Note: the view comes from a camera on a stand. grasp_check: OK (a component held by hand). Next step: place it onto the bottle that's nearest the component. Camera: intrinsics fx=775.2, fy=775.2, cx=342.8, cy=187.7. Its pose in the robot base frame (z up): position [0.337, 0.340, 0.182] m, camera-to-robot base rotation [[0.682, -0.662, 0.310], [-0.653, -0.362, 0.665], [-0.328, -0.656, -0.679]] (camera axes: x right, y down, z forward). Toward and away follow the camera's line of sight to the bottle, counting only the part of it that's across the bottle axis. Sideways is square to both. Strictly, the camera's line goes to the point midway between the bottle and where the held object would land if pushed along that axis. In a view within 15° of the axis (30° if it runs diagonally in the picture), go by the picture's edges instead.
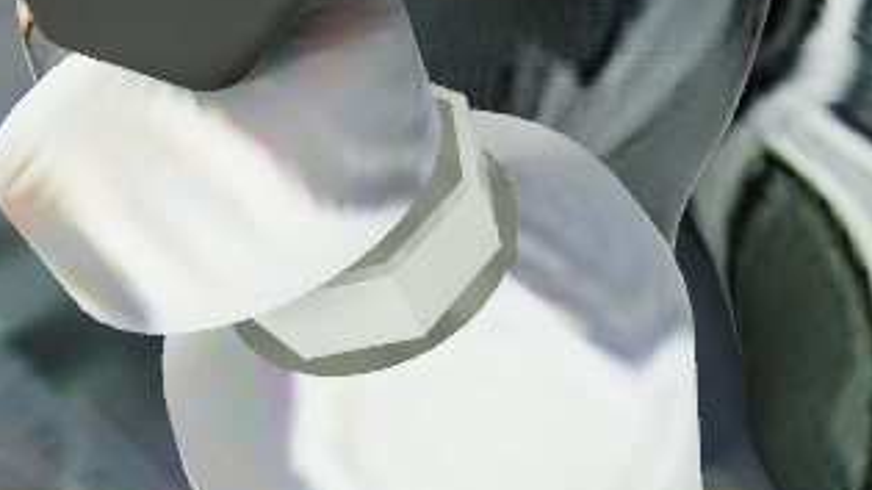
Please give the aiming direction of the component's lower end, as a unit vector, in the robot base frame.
[-0.08, -0.10, -0.99]
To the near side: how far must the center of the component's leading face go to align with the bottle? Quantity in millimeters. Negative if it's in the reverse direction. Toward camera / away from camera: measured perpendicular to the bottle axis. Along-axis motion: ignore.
-3
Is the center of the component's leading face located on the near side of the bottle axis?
yes
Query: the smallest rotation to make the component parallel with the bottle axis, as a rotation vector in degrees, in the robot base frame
[6, -5, 0]
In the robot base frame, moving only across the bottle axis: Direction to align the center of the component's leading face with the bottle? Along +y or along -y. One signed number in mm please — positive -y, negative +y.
0
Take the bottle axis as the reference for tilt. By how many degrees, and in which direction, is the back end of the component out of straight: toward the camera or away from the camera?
7°, away from the camera
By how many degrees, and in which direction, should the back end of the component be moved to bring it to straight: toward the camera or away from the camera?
7°, toward the camera
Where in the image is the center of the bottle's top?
(328, 170)
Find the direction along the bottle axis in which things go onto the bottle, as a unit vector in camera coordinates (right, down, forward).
[0.33, 0.66, 0.68]
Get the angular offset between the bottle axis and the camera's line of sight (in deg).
49 degrees
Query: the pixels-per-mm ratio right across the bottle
9.9
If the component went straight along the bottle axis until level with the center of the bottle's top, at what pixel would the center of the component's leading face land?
(274, 220)
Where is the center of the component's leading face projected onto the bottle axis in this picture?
(308, 129)
